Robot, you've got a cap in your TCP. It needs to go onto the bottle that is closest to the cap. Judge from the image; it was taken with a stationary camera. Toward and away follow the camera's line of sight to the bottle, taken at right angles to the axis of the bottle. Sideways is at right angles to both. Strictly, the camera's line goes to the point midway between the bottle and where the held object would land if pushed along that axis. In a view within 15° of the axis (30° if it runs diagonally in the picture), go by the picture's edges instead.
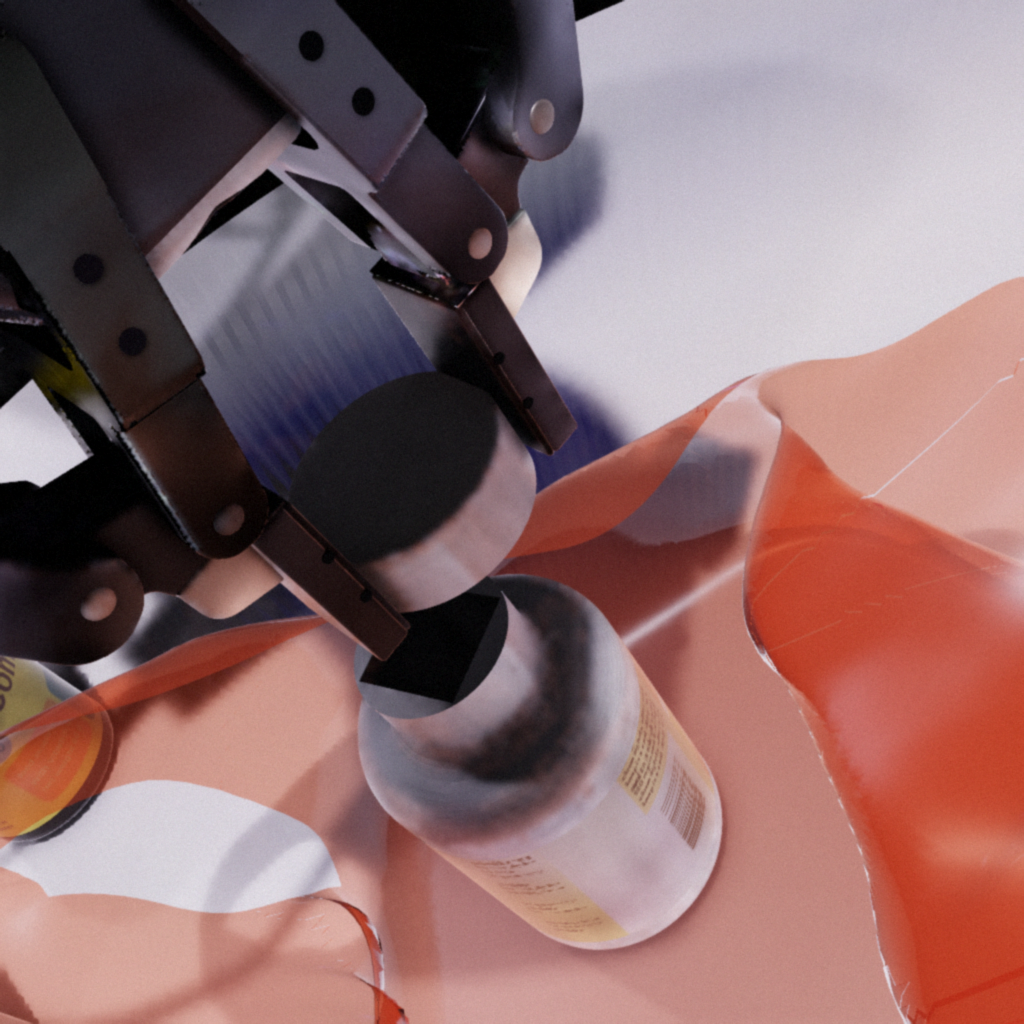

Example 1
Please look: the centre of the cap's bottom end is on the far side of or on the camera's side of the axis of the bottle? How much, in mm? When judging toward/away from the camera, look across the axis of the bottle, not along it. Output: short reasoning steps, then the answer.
Bottom at [431, 512], bottle at [429, 639]
Gap along the axis ≈ 18.0 mm
Pushed straight on, it lands at [476, 570]
Its miss has a component of 21.2 px away from the camera
Scale that way ≈ 4.06 px/mm
Offset = 21.2 / 4.06 = 5.2 mm
So: 5.2 mm to the far side

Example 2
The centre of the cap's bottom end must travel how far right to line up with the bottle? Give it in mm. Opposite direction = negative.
-14.5

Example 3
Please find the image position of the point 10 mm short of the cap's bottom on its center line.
[402, 478]

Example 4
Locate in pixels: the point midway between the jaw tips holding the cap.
[444, 521]

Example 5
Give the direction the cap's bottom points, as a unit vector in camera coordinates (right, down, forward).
[0.42, 0.57, 0.71]

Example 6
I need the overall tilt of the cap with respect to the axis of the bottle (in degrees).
1
